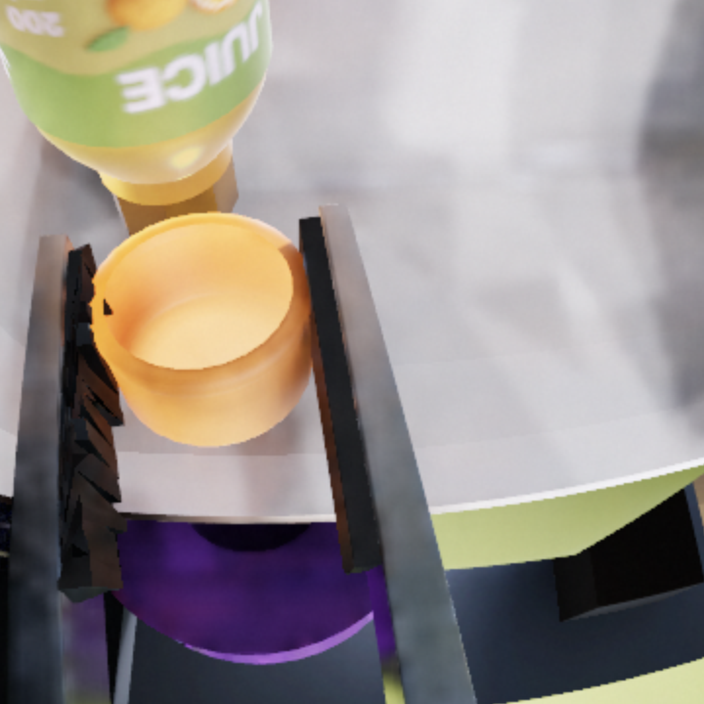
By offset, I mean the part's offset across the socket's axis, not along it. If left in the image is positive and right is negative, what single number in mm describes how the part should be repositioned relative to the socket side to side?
-0.7 mm

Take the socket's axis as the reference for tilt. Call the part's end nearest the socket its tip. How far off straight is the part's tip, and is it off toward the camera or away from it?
6.7°, toward the camera

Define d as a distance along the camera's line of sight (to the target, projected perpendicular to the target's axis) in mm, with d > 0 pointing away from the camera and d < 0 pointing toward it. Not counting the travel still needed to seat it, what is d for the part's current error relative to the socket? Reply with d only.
2.2

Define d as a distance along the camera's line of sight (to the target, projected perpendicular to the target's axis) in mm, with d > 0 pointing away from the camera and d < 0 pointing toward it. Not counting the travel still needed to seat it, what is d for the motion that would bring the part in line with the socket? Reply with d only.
-2.2

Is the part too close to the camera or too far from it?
Too far
